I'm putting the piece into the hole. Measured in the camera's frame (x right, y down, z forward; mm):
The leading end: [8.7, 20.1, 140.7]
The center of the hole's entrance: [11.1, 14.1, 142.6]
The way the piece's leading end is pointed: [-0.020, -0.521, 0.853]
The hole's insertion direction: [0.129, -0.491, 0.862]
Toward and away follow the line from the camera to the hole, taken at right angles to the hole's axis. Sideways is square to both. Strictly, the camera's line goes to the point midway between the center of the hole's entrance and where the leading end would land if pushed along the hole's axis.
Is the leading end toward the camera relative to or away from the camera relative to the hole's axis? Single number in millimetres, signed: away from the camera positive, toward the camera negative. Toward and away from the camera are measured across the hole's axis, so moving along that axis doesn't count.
4.4
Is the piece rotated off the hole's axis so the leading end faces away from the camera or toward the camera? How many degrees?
toward, 1°
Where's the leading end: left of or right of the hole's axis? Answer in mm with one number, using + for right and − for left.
-1.5
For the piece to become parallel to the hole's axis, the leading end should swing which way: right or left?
right
